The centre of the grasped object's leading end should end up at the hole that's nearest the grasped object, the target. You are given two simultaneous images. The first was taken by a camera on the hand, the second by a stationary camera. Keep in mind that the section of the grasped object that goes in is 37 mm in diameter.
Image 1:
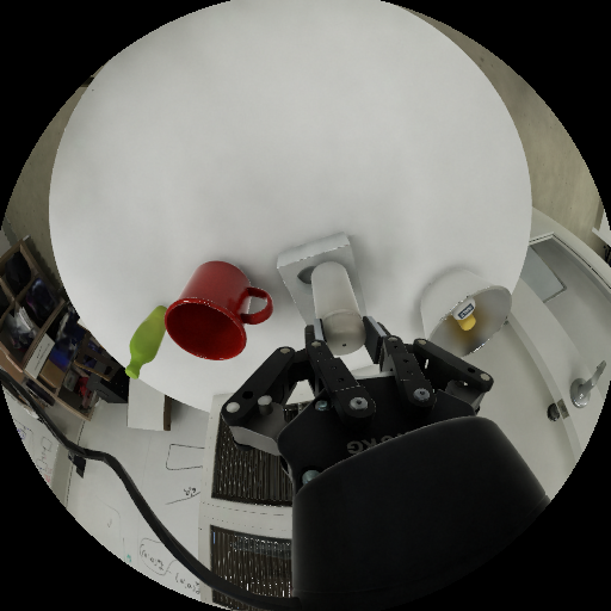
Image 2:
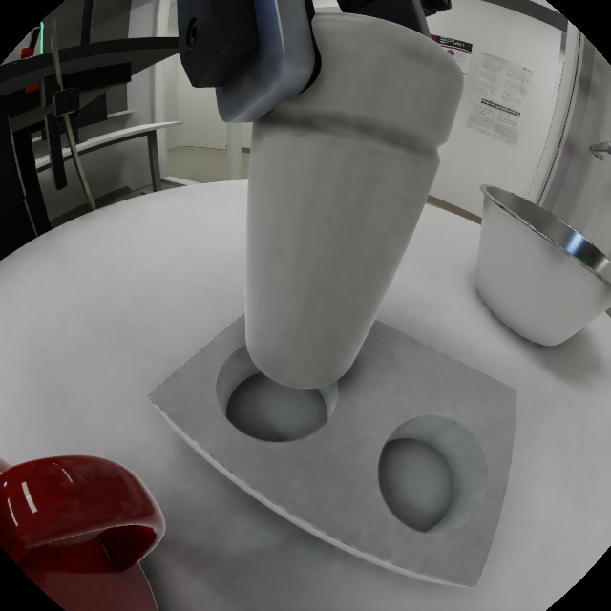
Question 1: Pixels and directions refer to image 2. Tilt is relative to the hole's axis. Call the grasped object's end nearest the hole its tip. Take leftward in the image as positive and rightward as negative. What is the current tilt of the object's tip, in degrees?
3.5°
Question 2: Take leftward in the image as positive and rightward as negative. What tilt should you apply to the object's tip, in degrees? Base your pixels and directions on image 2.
-3.5°
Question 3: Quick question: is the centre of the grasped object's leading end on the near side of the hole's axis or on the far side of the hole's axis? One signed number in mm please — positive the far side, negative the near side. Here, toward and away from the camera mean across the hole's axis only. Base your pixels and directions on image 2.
16
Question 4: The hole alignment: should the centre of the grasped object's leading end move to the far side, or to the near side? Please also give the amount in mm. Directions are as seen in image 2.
Near side, 16 mm
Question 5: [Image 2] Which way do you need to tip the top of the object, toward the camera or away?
away
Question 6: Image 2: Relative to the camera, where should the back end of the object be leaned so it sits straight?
Away from the camera
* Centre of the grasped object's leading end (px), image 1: (328, 275)
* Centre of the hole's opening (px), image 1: (313, 281)
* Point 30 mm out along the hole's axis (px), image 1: (316, 299)
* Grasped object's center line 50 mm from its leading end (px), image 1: (336, 310)
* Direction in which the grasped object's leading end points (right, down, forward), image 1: [-0.06, -0.71, 0.70]
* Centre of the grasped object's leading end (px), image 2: (301, 343)
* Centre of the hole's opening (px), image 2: (277, 383)
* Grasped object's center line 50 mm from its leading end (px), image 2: (332, 202)
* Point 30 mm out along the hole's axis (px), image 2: (278, 313)
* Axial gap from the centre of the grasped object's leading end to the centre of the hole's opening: 2 mm
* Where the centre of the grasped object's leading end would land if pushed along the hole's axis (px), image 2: (300, 346)
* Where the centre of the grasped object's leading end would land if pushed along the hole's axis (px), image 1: (328, 274)
